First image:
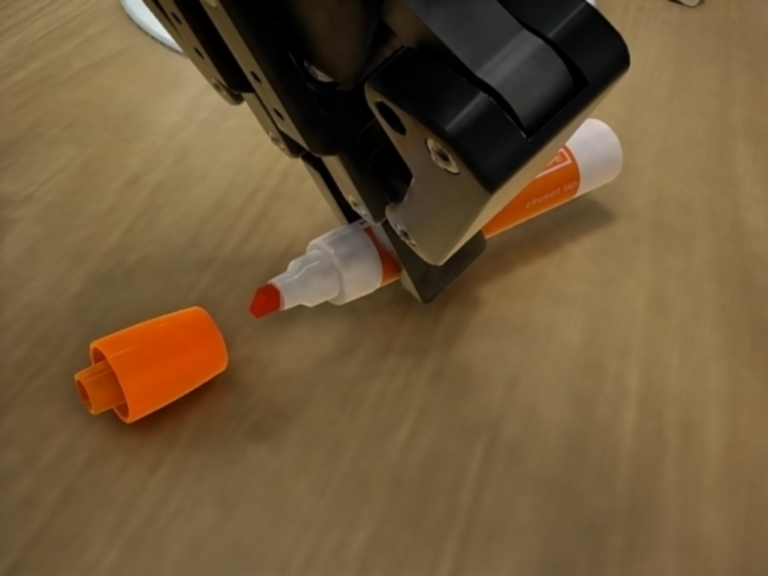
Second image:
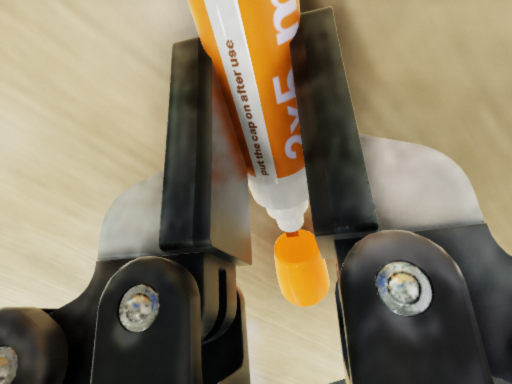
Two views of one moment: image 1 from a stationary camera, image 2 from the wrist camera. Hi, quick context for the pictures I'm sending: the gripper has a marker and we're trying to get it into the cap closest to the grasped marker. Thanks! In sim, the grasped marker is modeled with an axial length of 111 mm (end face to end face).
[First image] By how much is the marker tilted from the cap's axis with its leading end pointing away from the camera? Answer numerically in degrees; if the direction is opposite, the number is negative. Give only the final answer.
1
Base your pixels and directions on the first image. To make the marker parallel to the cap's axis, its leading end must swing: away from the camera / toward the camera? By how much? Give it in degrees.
Toward, 1°
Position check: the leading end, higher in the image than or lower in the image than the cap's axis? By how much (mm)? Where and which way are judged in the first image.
Higher, 1.9 mm
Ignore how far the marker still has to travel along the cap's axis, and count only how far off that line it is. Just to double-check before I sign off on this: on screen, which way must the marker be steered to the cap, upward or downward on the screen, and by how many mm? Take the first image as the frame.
Downward, 1.9 mm
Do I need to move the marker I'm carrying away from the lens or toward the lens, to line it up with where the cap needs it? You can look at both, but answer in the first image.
I need to move it away from the lens.
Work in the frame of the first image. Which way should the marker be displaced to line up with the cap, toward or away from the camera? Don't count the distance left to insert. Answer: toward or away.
away
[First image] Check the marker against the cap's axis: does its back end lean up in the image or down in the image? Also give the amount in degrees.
0°
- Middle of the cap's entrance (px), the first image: [210, 338]
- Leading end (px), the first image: [252, 309]
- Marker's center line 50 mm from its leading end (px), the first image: [428, 229]
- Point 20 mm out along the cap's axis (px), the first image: [288, 302]
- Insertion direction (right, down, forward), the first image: [-0.79, 0.37, -0.49]
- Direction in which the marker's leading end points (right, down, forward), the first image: [-0.79, 0.38, -0.48]
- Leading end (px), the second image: [293, 232]
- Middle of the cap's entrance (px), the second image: [296, 246]
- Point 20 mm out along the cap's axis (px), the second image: [287, 203]
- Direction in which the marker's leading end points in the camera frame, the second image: [0.21, 0.72, 0.66]
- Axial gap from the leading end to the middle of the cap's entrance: 10.6 mm
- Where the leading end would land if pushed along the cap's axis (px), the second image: [297, 254]
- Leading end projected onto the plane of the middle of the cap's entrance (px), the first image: [209, 328]
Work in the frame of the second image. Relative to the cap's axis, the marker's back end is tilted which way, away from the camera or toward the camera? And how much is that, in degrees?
Toward, 1°
